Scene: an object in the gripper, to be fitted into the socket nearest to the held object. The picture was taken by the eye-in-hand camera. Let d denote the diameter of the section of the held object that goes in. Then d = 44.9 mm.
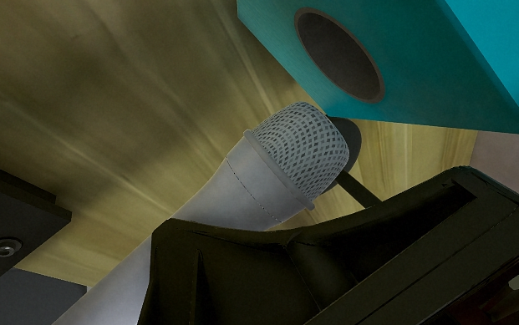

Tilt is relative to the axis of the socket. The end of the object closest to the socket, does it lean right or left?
It leans right.
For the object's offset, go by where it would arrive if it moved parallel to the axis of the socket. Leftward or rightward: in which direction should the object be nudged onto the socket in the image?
Leftward
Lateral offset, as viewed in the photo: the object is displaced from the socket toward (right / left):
Right
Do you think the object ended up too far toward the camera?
No
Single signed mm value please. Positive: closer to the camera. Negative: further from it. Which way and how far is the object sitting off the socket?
-9.1
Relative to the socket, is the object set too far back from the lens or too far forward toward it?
Too far back from the lens, 9.1 mm.
